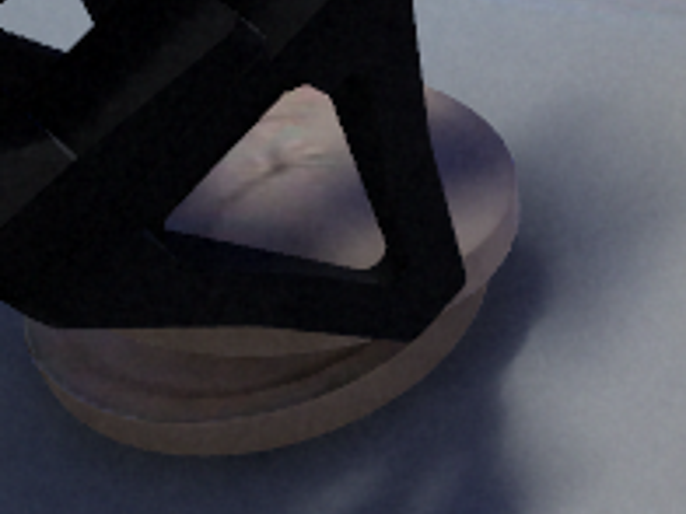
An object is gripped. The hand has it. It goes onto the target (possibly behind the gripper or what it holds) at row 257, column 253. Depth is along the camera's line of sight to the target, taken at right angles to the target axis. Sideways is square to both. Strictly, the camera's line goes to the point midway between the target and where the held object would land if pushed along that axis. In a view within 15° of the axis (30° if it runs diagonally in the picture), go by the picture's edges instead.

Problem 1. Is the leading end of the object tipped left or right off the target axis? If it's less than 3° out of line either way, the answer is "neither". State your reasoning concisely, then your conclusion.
Leading end at (281, 220)
10 mm back along its center line: (273, 170)
If it were straight, that would be at (260, 176)
The difference has a component of 13.8 px right
At about 6.23 px/mm, that's 13.8 / 6.23 = 2.2 mm
Its top leans asin(2.2 / 10) = 13° that way, so its leading end points left
So: Left
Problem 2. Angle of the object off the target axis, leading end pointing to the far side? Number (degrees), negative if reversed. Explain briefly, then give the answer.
Leading end at (281, 220)
10 mm back along its center line: (273, 170)
If it were straight, that would be at (260, 176)
The difference has a component of 2.3 px to the far side
At about 3.72 px/mm, that's 2.3 / 3.72 = 0.6 mm
Its top leans asin(0.6 / 10) = 3° that way, so its leading end points to the near side
So: -3
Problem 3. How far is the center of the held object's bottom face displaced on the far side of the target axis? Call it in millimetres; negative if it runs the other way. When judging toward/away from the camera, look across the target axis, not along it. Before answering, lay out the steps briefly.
Leading end at (281, 220), target at (253, 257)
Gap along the axis ≈ 9.9 mm
Pushed straight on, it lands at (301, 262)
Its miss has a component of 21.1 px to the near side
Scale that way ≈ 3.69 px/mm
Offset = 21.1 / 3.69 = 5.7 mm
So: -5.7
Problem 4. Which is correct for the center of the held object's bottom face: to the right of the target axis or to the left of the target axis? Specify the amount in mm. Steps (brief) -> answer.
Leading end at (281, 220), target at (253, 257)
Gap along the axis ≈ 9.9 mm
Pushed straight on, it lands at (301, 262)
Its miss has a component of 40.9 px right
Scale that way ≈ 5.97 px/mm
Offset = 40.9 / 5.97 = 6.9 mm
So: Right, 6.9 mm
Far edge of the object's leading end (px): (222, 107)
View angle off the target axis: 51°
